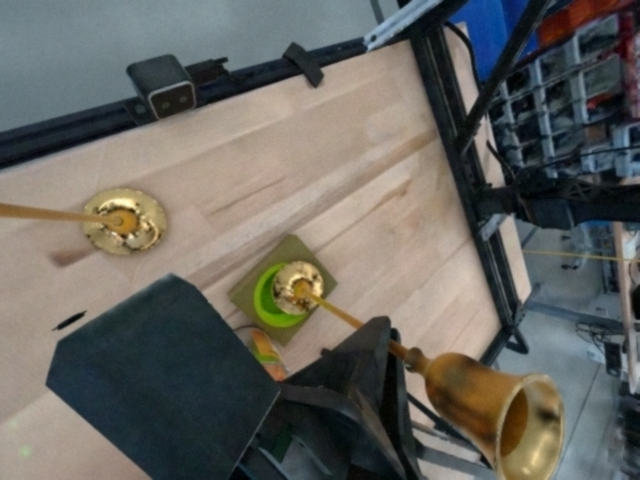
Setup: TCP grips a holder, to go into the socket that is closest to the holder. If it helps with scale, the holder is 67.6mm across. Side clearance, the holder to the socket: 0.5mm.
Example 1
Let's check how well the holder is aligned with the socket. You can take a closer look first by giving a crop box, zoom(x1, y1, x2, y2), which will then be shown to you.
zoom(210, 180, 510, 480)
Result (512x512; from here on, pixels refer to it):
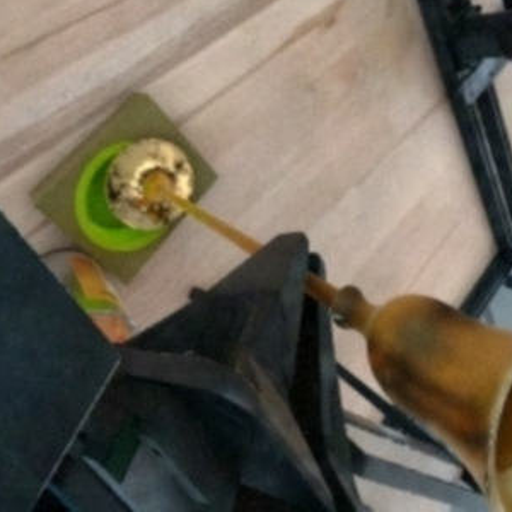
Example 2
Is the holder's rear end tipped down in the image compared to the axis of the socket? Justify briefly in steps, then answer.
Leading end at (150,183)
50 mm back along its center line: (171,196)
If it were straight, that would be at (179,201)
The difference has a component of 5.8 px up in the image
At about 1.56 px/mm, that's 5.8 / 1.56 = 3.7 mm
Its rear end leans asin(3.7 / 50) = 4° that way, so its leading end points down in the image
Answer: No
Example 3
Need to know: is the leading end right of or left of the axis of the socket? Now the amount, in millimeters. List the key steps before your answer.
Leading end at (150,183), socket at (131,195)
Gap along the axis ≈ 4.4 mm
Pushed straight in, it lands at (148,181)
Its miss has a component of 16.5 px right
Scale that way ≈ 1.26 px/mm
Offset = 16.5 / 1.26 = 13.1 mm
Answer: Right, 13.1 mm
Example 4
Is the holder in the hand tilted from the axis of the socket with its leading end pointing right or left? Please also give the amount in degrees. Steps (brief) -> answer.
Leading end at (150,183)
50 mm back along its center line: (171,196)
If it were straight, that would be at (179,201)
The difference has a component of 7.3 px left
At about 1.45 px/mm, that's 7.3 / 1.45 = 5.0 mm
Its rear end leans asin(5.0 / 50) = 6° that way, so its leading end points right
Answer: Right, 6°
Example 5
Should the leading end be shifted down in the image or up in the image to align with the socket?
Down
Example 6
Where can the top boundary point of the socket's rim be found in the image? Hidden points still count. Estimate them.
(131,150)
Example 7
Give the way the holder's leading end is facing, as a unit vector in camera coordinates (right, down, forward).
[-0.36, 0.03, 0.93]
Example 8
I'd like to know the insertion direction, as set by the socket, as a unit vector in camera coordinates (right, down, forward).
[-0.46, -0.04, 0.89]
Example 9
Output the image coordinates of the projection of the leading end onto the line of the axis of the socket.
(133,197)
